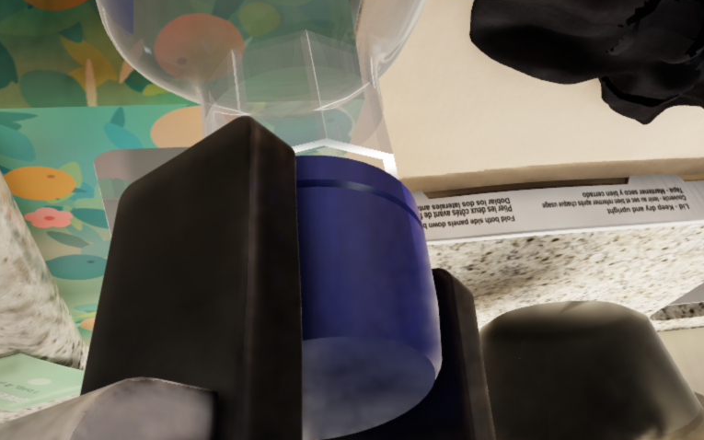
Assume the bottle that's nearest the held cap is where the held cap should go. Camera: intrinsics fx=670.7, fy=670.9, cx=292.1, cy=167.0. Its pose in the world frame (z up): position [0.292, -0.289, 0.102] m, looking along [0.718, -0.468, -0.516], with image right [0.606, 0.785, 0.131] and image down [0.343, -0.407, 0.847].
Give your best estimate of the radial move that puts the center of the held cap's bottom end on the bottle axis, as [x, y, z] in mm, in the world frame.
[0.8, 2.1, 0.0]
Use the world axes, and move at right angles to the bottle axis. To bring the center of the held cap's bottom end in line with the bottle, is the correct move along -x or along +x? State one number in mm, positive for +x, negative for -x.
0.8
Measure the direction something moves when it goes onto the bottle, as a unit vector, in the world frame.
[0.00, 0.00, -1.00]
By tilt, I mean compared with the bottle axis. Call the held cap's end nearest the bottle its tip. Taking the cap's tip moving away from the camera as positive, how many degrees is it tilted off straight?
12°
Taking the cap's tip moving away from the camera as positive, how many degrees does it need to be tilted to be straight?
-12°
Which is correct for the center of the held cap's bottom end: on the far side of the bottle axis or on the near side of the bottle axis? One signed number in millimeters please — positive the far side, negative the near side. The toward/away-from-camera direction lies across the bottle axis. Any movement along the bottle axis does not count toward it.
0.5
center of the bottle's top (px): [306, 194]
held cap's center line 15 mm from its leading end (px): [311, 340]
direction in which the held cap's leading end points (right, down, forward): [-0.12, -0.73, 0.68]
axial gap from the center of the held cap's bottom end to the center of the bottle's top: 5.3 mm
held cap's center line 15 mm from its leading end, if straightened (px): [312, 350]
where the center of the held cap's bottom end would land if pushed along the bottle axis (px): [290, 198]
